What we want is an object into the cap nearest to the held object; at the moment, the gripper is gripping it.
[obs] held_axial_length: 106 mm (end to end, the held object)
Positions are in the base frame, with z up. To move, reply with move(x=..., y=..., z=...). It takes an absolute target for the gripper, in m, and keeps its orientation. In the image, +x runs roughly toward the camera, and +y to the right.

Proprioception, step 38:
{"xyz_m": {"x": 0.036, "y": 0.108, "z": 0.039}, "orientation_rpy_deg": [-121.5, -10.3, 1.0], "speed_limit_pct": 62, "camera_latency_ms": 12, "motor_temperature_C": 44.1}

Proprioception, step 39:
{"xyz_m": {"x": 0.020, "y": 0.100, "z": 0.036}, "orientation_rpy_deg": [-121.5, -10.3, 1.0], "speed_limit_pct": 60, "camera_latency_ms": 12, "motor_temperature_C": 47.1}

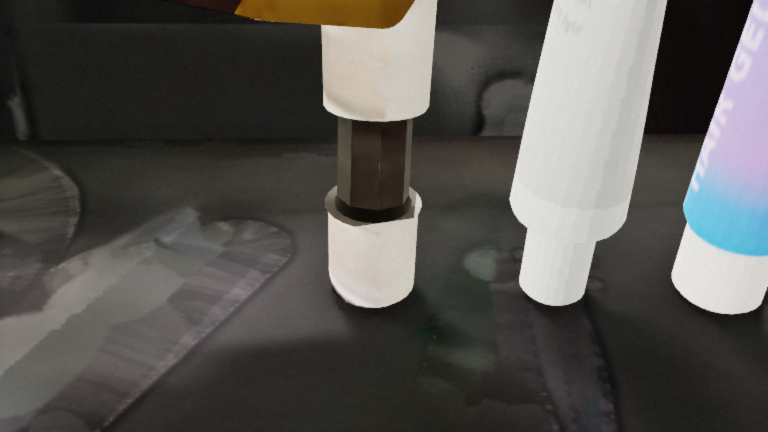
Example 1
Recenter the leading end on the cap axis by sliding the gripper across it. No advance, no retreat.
move(x=0.020, y=0.100, z=0.036)
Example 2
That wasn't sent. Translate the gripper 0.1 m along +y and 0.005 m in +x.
move(x=0.025, y=0.200, z=0.036)
